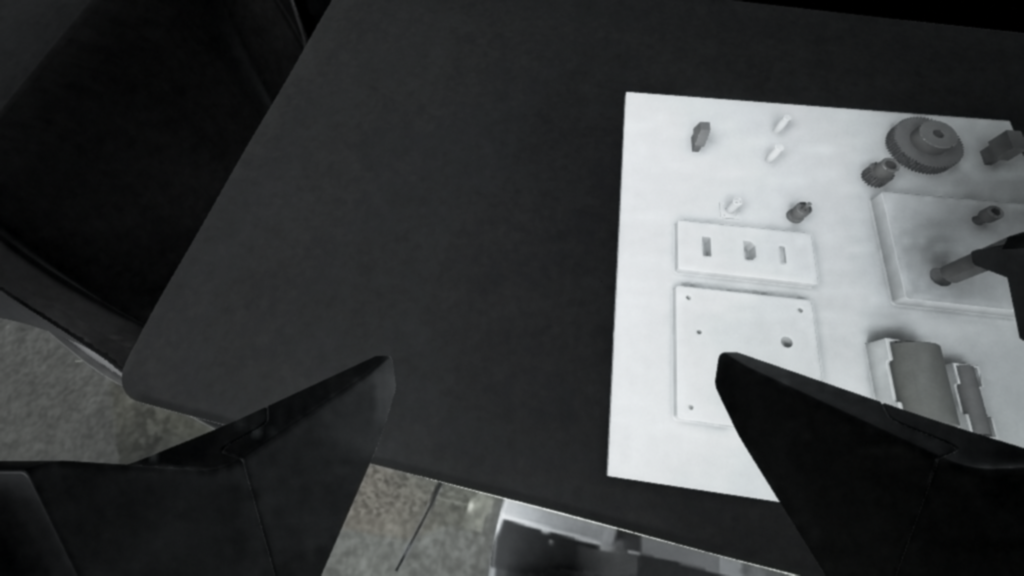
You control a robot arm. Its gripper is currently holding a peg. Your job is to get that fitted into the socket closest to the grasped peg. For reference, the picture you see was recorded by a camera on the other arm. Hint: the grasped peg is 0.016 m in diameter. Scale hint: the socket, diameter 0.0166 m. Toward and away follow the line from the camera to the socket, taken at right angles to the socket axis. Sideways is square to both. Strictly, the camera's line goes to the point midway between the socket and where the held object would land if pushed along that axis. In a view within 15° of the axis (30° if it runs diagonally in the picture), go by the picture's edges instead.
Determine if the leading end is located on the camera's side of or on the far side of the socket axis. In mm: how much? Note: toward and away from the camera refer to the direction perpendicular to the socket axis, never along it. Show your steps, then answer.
Leading end at (950, 274), socket at (940, 276)
Gap along the axis ≈ 9.2 mm
Pushed straight in, it lands at (939, 278)
Its miss has a component of 2.3 px towards the camera
Scale that way ≈ 1.07 px/mm
Offset = 2.3 / 1.07 = 2.1 mm
Answer: camera's side, 2.1 mm
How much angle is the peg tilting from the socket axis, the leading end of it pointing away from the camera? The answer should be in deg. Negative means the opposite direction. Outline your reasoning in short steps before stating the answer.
If it were straight, the peg would be seen about 50° from end-on
It's seen about 51° from end-on
Its rear end leans 51 - 50 = 1° away from the camera, so its leading end points towards the camera
Answer: -1
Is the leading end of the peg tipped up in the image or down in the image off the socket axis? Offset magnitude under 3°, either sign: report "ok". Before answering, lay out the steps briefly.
Leading end at (950, 274)
10 mm back along its center line: (962, 268)
If it were straight, that would be at (962, 269)
The difference has a component of 0.2 px up in the image
At about 1.44 px/mm, that's 0.2 / 1.44 = 0.1 mm
Its rear end leans asin(0.1 / 10) = 1° that way, so its leading end points down in the image
Answer: ok
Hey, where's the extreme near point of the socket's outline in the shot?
(932, 280)
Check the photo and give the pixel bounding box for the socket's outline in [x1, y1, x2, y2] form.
[929, 267, 952, 286]
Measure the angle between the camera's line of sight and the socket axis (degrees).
49°
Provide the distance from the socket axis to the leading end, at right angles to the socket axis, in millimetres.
2.3 mm
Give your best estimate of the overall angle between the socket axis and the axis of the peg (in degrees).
1°
